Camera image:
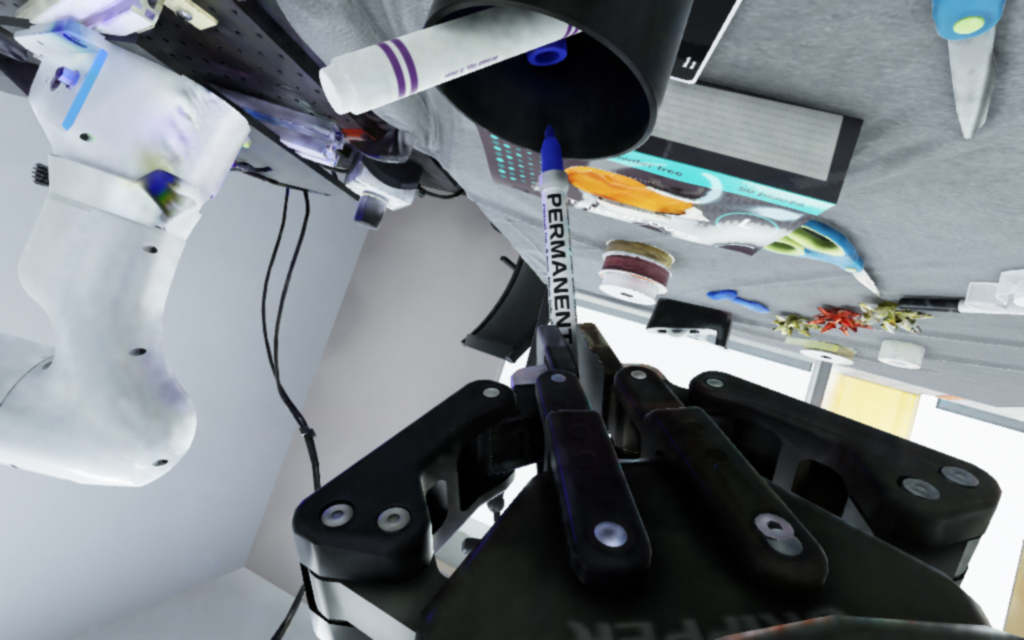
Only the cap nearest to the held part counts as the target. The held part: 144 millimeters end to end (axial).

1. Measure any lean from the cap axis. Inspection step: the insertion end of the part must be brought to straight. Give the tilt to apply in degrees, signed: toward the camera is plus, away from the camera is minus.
18°
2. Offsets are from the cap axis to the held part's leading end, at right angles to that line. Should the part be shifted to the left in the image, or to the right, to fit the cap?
It should be shifted to the right.
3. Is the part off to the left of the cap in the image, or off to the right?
It's off to the left.
